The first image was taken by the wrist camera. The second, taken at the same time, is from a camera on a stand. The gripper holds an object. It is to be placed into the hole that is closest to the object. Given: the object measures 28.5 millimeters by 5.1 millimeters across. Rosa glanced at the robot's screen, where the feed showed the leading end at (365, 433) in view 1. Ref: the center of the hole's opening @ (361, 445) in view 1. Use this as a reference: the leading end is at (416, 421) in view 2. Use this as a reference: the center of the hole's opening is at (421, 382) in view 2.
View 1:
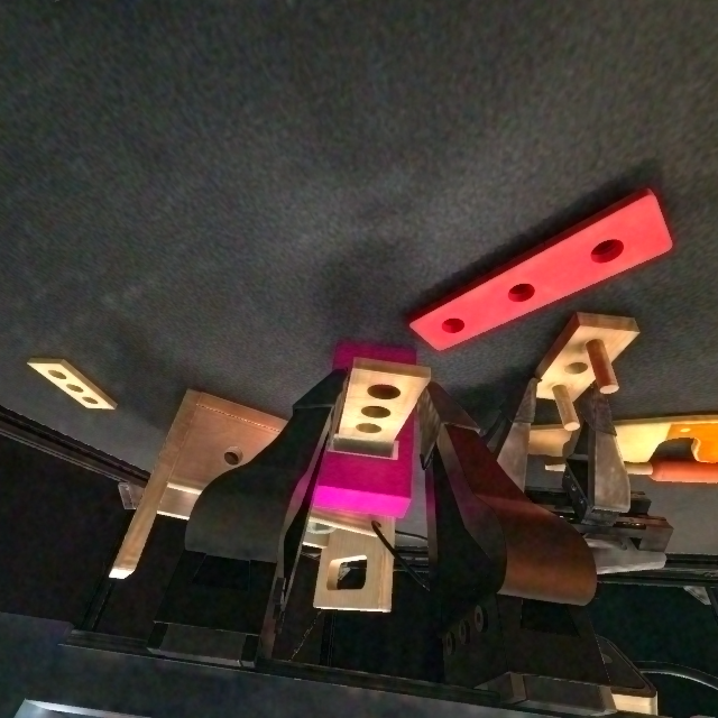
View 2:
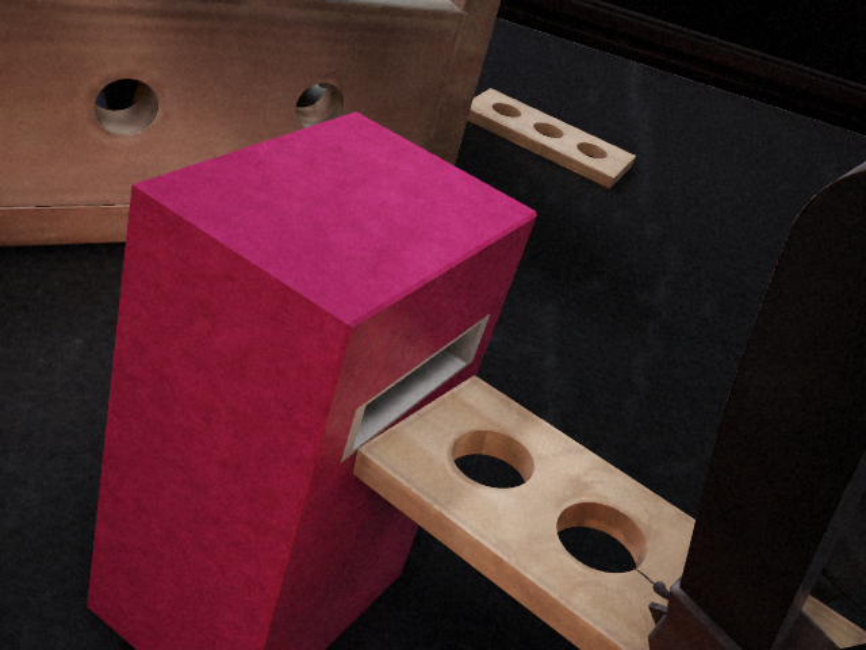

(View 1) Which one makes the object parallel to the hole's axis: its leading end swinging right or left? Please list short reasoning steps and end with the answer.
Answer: Leading end at (365, 433)
50 mm back along its center line: (382, 391)
If it were straight, that would be at (369, 381)
The difference has a component of 13.7 px right
At about 2.46 px/mm, that's 13.7 / 2.46 = 5.6 mm
Its rear end leans asin(5.6 / 50) = 6° that way, so its leading end points left
Final answer: right
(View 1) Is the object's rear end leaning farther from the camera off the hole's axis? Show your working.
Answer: Leading end at (365, 433)
50 mm back along its center line: (382, 391)
If it were straight, that would be at (369, 381)
The difference has a component of 8.3 px closer to the camera
At about 2.08 px/mm, that's 8.3 / 2.08 = 4.0 mm
Its rear end leans asin(4.0 / 50) = 5° that way, so its leading end points farther from the camera
Final answer: no
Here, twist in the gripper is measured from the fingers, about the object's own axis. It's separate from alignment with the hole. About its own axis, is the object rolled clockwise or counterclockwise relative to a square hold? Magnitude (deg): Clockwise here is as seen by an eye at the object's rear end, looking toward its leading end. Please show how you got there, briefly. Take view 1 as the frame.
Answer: Across its leading end, its midline runs from (338, 430) to (392, 437)
Square in the fingers, that would run from (338, 429) to (392, 438)
So it's rolled about 1° counterclockwise
Final answer: counterclockwise, 1°
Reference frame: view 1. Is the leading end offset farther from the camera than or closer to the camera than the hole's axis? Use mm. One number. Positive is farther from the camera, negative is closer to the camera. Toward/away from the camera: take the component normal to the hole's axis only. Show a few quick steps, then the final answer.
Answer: View 1: leading end at (365, 433), hole at (361, 445)
View 2: leading end at (416, 421), hole at (421, 382)
Let g be the gap along the axis, d the offset away from view 1's camera, and s the offset to the right in view 1
s ≈ 1.7 mm
In view 1 it looks 6.1 mm out along the axis: 0.39 g + 0.92 d - 0.01 s = 6.1
In view 2 it looks 2.6 mm out along the axis: 0.95 g + 0.21 d - 0.22 s = 2.6
Solving: g = 1.8 mm, d = 5.9 mm
Final answer: 5.9
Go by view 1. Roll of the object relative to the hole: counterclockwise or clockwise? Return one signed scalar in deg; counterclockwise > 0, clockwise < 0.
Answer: 2
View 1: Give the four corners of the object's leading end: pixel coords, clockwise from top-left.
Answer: (339, 425), (393, 432), (392, 442), (338, 434)
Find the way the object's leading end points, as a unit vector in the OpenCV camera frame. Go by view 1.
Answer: [-0.12, 0.52, 0.85]
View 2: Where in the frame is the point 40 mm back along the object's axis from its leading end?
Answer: (631, 573)
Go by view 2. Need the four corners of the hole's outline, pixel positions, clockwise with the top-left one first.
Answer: (365, 405), (481, 321), (466, 363), (351, 451)
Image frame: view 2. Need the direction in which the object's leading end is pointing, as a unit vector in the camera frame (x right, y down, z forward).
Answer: [-0.75, -0.48, 0.45]
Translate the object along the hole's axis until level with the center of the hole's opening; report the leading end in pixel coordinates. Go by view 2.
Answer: (406, 414)
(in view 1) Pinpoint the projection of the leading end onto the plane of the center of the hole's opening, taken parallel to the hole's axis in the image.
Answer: (365, 435)
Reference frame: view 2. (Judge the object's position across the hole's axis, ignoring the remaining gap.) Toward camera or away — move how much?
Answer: 2.8 mm toward the camera.
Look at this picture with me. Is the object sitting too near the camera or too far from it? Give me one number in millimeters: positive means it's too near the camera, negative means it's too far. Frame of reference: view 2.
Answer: -2.8 mm
